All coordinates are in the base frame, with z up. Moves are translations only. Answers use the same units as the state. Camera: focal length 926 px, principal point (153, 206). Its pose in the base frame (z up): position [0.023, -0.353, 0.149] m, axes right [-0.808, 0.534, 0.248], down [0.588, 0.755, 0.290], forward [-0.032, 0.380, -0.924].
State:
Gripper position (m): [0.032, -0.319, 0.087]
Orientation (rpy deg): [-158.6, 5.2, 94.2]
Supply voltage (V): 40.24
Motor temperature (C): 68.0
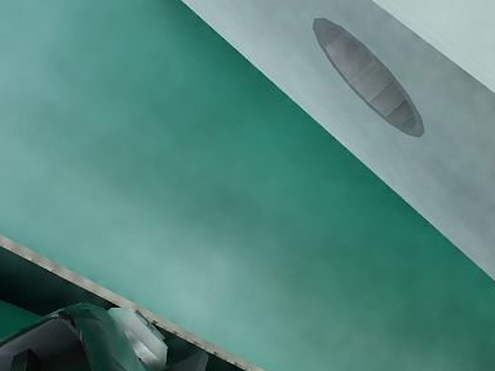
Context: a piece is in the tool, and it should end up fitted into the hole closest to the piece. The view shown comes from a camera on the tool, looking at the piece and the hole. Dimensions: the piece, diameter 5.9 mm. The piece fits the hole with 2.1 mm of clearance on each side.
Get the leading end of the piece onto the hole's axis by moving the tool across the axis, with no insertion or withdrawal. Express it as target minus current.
[0.000, -0.003, -0.001]
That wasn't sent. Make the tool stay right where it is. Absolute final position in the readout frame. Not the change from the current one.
[0.032, -0.319, 0.087]
